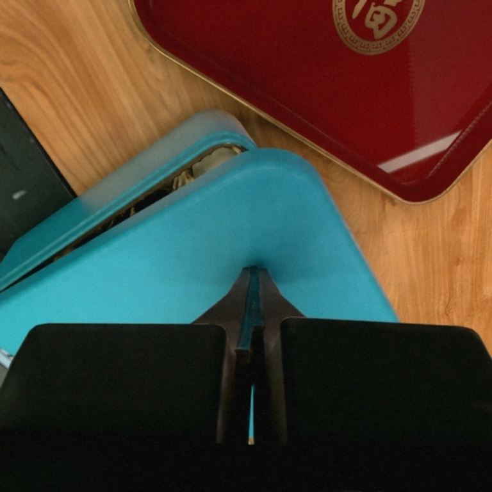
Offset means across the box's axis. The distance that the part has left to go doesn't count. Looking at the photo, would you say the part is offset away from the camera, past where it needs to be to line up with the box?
No
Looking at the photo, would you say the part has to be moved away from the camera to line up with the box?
Yes
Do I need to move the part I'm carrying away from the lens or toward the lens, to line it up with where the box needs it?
I need to move it away from the lens.
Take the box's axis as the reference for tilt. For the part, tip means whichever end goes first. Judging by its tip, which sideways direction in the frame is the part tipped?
Right
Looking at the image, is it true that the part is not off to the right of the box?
No
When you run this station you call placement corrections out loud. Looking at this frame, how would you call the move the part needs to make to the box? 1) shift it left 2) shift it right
1
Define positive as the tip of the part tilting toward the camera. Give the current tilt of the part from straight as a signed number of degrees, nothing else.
7
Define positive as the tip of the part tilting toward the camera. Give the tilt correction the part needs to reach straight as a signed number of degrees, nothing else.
-7
